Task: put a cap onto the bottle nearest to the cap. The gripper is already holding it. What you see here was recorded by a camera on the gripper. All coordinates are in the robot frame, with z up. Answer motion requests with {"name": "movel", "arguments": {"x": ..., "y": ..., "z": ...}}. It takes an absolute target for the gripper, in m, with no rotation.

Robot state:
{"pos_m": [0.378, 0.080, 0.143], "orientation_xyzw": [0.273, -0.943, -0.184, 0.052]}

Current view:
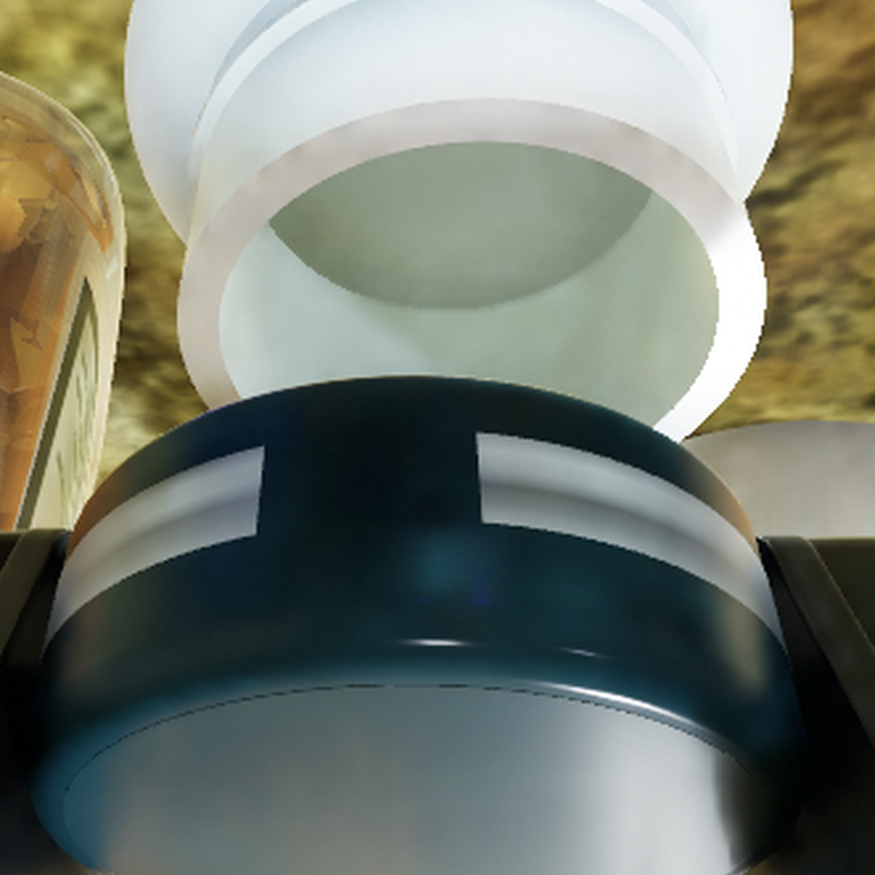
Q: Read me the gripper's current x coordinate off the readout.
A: 0.378
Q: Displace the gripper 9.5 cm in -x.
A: {"name": "movel", "arguments": {"x": 0.283, "y": 0.080, "z": 0.143}}
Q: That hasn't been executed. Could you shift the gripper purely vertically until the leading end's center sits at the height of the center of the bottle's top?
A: {"name": "movel", "arguments": {"x": 0.378, "y": 0.080, "z": 0.128}}
